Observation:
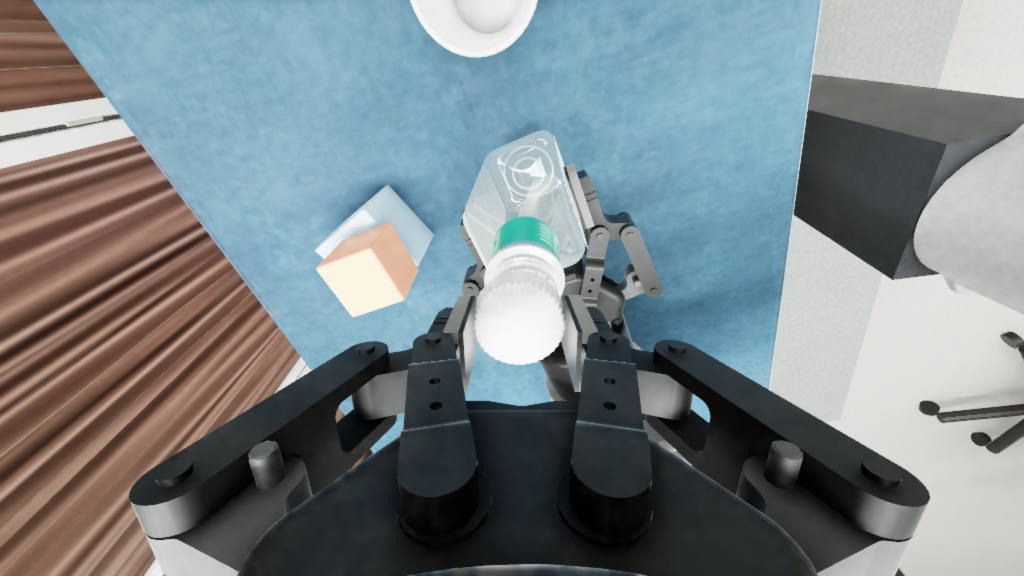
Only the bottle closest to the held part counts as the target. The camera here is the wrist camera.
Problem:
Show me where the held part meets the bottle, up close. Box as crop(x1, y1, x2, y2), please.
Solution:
crop(450, 240, 590, 380)
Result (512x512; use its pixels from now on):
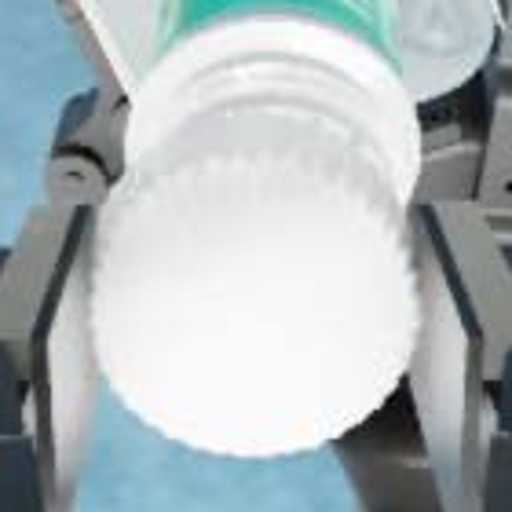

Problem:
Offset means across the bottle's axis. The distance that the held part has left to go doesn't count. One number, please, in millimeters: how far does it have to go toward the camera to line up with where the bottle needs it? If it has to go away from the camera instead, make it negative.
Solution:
+2 mm

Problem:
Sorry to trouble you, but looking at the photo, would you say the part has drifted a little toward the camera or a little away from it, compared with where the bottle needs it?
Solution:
away

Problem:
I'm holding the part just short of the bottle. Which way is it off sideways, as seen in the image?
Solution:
Left.

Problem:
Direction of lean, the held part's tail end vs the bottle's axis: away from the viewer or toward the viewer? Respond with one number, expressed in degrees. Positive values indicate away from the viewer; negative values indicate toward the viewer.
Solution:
-13

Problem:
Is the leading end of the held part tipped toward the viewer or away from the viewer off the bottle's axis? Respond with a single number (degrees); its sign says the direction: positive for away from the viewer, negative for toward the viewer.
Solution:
13

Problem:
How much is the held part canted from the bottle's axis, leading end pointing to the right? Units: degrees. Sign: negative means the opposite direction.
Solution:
-1
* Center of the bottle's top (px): [269, 217]
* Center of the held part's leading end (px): [252, 261]
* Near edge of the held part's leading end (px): [256, 107]
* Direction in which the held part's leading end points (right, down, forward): [0.02, -0.35, 0.94]
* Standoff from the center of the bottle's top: 7 mm
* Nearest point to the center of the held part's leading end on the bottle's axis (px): [269, 250]
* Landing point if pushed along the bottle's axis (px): [253, 228]
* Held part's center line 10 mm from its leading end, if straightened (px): [250, 315]
